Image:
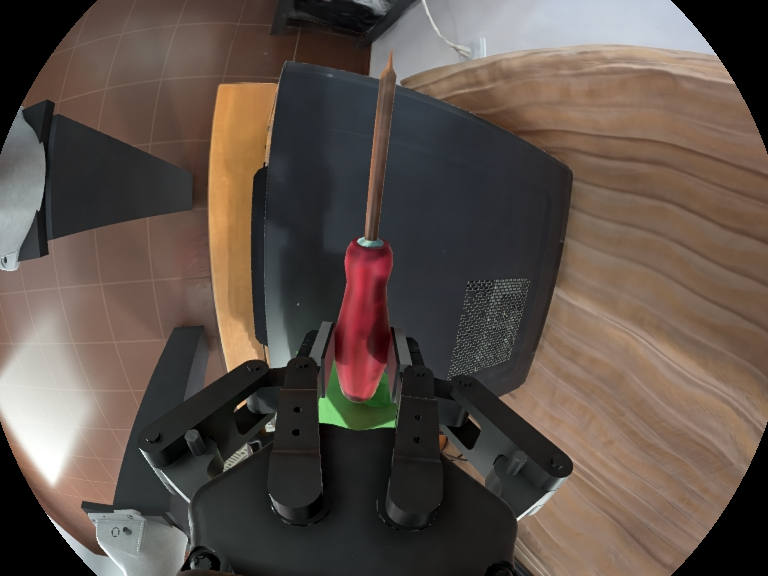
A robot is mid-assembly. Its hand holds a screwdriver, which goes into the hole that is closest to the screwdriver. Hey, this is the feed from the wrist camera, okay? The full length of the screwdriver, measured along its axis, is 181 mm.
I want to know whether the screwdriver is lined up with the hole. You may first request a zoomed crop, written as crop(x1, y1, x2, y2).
crop(270, 280, 460, 470)
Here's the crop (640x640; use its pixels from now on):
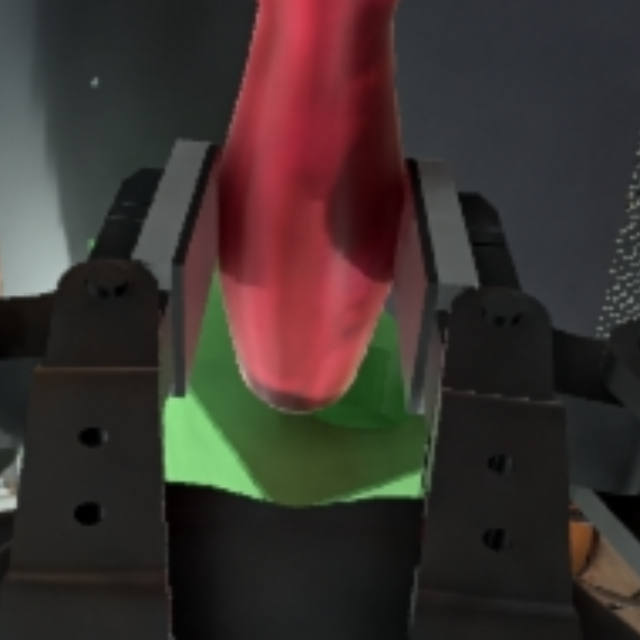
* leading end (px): (296, 382)
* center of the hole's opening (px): (358, 383)
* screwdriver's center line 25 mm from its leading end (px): (303, 290)
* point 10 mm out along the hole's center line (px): (364, 343)
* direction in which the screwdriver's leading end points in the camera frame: [-0.11, 0.87, 0.48]
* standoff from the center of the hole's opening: 5 mm
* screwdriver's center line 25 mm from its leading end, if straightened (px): (308, 269)
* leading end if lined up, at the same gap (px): (361, 364)
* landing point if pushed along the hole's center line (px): (294, 401)

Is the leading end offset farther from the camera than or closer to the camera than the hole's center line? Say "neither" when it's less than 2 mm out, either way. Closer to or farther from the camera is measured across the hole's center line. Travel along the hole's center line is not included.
closer

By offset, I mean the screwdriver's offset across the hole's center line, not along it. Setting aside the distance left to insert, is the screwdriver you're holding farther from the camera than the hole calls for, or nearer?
Nearer

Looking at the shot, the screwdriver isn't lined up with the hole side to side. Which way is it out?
Left

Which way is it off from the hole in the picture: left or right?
Left

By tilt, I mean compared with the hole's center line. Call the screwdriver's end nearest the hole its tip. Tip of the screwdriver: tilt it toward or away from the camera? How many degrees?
Toward, 13.8°
